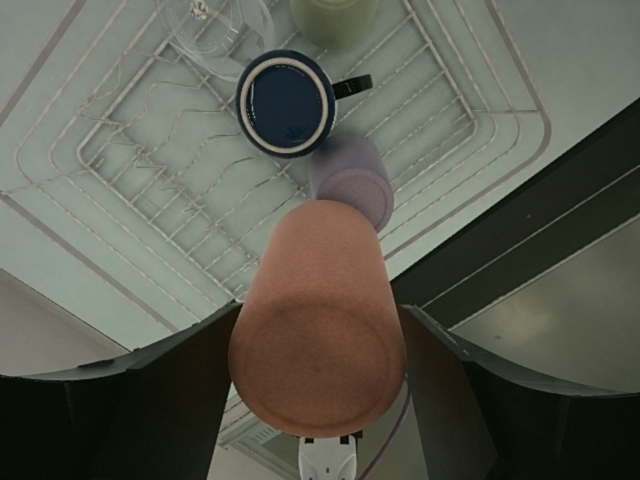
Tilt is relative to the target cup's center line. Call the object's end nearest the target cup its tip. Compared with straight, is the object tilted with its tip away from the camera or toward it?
It's tilted with its tip away from the camera.

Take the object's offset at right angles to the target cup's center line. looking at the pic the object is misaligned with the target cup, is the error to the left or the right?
to the left

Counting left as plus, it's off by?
26.8 mm

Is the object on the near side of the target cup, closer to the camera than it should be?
No

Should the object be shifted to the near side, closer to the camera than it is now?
Yes
